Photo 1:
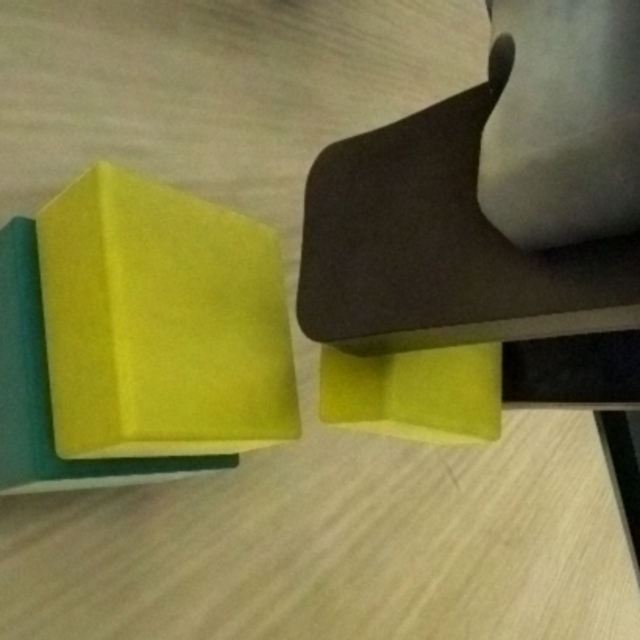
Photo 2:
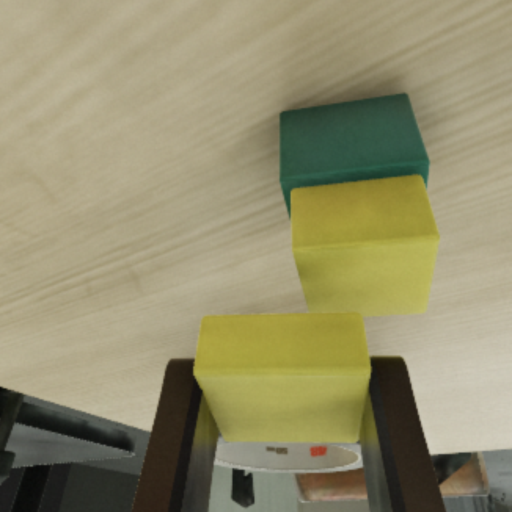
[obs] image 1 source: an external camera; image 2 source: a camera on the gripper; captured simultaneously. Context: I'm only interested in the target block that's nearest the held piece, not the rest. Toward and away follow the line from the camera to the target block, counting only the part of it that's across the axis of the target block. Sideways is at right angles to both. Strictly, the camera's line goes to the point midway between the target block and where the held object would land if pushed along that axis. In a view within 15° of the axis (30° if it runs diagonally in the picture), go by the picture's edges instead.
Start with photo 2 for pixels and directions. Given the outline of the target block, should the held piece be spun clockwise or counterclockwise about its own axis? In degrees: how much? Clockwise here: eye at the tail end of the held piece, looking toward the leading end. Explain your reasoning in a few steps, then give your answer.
Across its leading end, its midline runs from (215, 355) to (357, 354)
Matched to the target block, that would run from (217, 359) to (357, 350)
So it's rolled about 6° clockwise
So: 6° counterclockwise

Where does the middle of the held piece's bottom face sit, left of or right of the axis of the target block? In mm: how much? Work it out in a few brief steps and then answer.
Leading end at (285, 355), target block at (366, 286)
Gap along the axis ≈ 14.7 mm
Pushed straight on, it lands at (285, 288)
Its miss has a component of 81.1 px left
Scale that way ≈ 4.62 px/mm
Offset = 81.1 / 4.62 = 17.6 mm
So: 17.6 mm left

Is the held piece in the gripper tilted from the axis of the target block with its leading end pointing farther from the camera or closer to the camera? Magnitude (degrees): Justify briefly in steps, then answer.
If it were straight, the held piece would be seen about 70° from end-on
It's seen about 64° from end-on
Its tail end leans 70 - 64 = 6° closer to the camera, so its leading end points farther from the camera
So: 6° farther

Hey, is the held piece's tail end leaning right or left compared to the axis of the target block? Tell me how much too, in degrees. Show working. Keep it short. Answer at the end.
Leading end at (285, 355)
10 mm back along its center line: (286, 407)
If it were straight, that would be at (286, 409)
The difference has a component of 0.5 px right
At about 5.48 px/mm, that's 0.5 / 5.48 = 0.1 mm
Its tail end leans asin(0.1 / 10) = 1° that way, so its leading end points left
So: 1° right

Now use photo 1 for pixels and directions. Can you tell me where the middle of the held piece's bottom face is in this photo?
(388, 321)

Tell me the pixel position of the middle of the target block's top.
(216, 316)

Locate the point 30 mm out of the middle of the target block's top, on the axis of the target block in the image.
(407, 232)

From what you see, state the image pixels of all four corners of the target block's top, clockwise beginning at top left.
(97, 152), (282, 227), (307, 440), (124, 441)

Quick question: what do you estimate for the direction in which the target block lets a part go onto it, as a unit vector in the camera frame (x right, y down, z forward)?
[-0.80, 0.14, 0.58]

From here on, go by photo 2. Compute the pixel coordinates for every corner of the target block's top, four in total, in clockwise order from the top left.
(290, 251), (442, 237), (427, 315), (310, 322)

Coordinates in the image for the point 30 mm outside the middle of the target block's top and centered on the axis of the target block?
(389, 444)

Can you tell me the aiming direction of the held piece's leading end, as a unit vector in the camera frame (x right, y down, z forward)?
[0.03, -0.68, 0.73]

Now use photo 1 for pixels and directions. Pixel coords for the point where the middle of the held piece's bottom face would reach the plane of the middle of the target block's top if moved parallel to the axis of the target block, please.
(311, 347)
